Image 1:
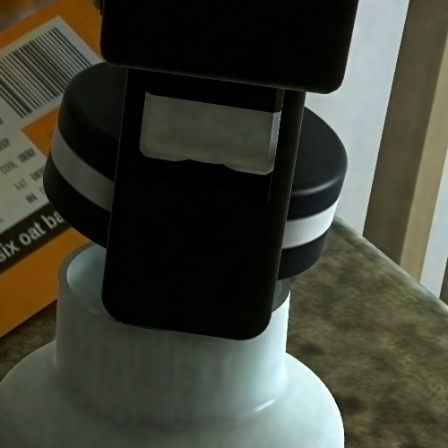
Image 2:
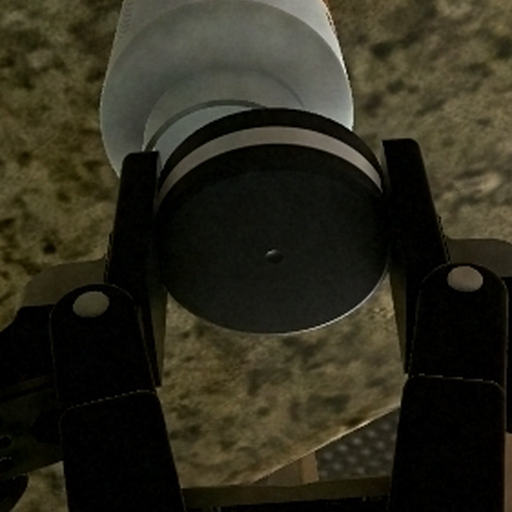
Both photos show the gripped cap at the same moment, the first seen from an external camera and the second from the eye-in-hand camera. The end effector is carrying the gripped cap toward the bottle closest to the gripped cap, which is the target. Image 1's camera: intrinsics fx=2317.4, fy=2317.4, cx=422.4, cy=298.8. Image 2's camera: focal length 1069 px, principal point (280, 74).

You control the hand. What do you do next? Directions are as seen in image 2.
Tilt the gripped cap's rear end 10.9° closer to the camera, pivoting on its leading end. Shift the gripped cap 7.4 mm left. Then guide it straight on.
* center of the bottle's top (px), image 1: (174, 278)
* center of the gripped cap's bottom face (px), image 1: (184, 212)
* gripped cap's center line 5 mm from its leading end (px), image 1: (193, 180)
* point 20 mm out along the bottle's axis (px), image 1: (182, 143)
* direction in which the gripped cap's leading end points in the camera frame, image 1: [-0.28, 0.86, 0.43]
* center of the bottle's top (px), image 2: (228, 178)
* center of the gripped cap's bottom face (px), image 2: (271, 197)
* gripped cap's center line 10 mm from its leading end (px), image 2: (273, 237)
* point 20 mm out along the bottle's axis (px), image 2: (228, 240)
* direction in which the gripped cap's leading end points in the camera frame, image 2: [-0.04, -0.58, 0.82]
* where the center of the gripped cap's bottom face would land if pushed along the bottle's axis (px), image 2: (269, 178)
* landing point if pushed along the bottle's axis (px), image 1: (181, 255)
